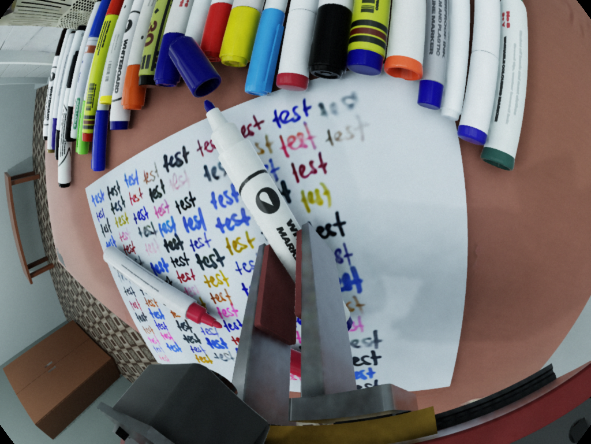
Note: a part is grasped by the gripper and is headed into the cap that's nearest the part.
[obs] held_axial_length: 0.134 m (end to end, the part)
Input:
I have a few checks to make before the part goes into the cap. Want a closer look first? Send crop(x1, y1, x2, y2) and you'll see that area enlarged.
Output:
crop(140, 70, 260, 190)
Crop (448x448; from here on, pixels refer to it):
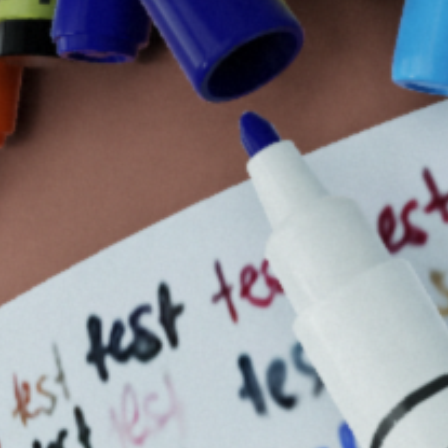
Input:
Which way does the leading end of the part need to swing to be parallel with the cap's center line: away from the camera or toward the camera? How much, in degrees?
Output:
away, 3°
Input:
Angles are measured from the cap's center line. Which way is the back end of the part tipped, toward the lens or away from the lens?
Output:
Away from the lens
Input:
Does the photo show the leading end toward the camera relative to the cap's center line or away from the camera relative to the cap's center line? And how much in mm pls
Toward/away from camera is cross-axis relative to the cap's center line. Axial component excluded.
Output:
toward, 8.6 mm
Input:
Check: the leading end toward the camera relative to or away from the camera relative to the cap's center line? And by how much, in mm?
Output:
toward, 8.6 mm
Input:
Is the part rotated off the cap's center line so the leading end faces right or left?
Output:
right
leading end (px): [244, 111]
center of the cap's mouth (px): [252, 65]
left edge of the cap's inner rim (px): [209, 93]
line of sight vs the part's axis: 68°
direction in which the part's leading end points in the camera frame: [-0.49, -0.84, -0.23]
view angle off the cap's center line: 63°
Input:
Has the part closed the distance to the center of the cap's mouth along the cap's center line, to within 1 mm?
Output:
no
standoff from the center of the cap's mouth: 9.3 mm
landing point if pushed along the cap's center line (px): [210, 57]
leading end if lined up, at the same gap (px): [285, 116]
